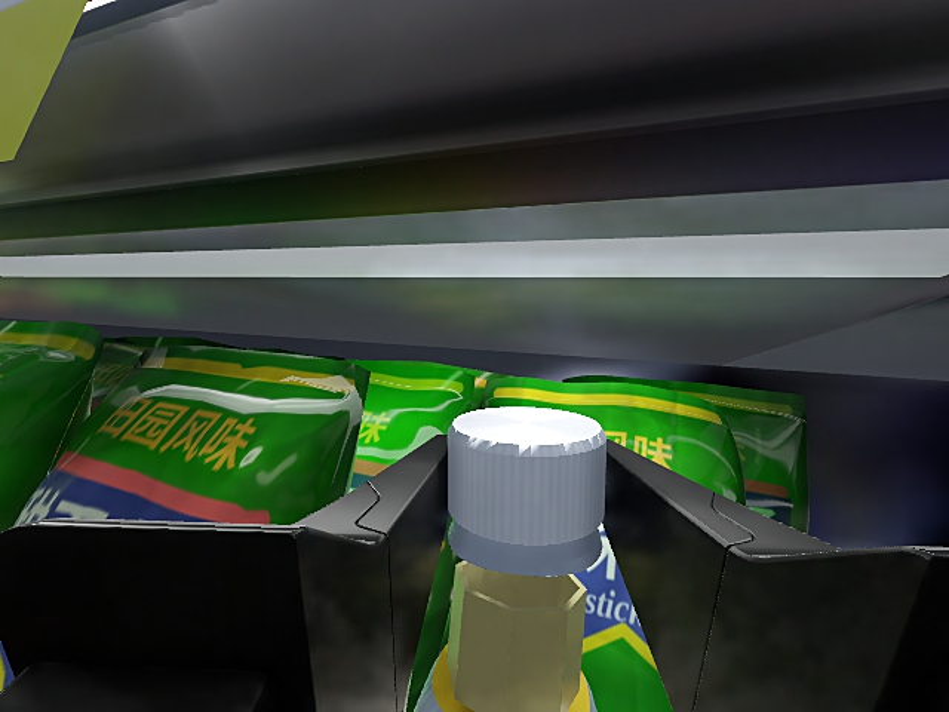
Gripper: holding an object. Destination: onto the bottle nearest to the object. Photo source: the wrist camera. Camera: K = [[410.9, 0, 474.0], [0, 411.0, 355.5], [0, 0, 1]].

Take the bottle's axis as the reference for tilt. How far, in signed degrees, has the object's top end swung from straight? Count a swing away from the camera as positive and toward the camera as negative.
-9°
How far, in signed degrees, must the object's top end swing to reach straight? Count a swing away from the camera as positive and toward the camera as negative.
+9°
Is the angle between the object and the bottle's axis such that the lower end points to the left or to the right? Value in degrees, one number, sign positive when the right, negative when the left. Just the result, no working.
4
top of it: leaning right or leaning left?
left
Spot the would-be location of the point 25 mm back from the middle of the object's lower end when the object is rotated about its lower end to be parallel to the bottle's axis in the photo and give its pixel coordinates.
(532, 425)
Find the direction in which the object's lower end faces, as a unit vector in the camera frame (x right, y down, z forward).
[0.00, 1.00, 0.09]
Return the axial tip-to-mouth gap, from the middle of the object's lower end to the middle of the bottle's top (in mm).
11.0 mm
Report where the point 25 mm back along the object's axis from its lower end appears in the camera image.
(525, 428)
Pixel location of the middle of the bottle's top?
(518, 576)
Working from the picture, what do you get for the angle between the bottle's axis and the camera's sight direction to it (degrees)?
66 degrees
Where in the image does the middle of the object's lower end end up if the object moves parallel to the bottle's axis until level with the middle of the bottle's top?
(519, 576)
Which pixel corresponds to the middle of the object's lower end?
(523, 529)
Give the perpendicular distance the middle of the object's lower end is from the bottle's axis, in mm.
0.4 mm
